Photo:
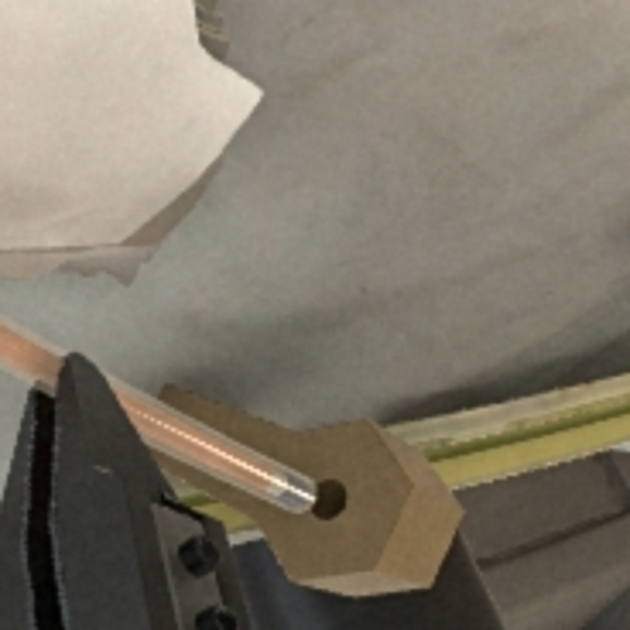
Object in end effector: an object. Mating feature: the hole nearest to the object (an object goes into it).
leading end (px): [302, 496]
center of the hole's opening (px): [328, 499]
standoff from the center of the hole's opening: 26.2 mm
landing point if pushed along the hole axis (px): [356, 517]

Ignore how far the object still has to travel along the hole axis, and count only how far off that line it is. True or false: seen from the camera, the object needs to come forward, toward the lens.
False

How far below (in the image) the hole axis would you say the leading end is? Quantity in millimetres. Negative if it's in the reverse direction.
+1.5

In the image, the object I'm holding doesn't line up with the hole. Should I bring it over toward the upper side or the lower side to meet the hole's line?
upper

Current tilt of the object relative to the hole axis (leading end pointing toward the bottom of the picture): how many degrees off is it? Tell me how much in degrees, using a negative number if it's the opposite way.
+1.8

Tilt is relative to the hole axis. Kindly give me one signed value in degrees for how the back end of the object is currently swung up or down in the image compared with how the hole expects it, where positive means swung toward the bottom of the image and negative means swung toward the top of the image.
-1.8°

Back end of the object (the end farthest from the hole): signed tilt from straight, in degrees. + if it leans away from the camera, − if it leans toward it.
8.4°
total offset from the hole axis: 8.9 mm
